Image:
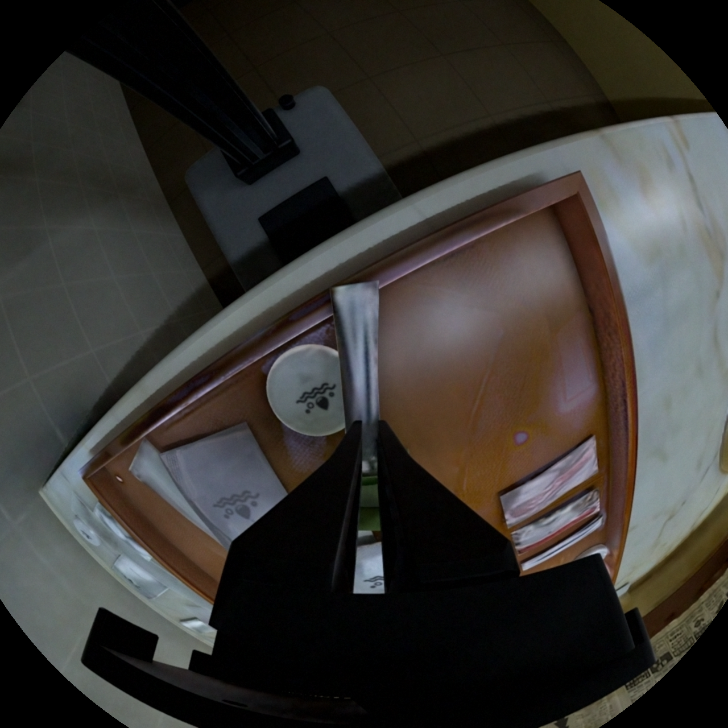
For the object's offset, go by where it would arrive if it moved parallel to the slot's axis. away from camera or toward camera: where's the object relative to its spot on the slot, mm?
away from camera, 2 mm
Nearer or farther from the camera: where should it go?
nearer
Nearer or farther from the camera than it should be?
farther
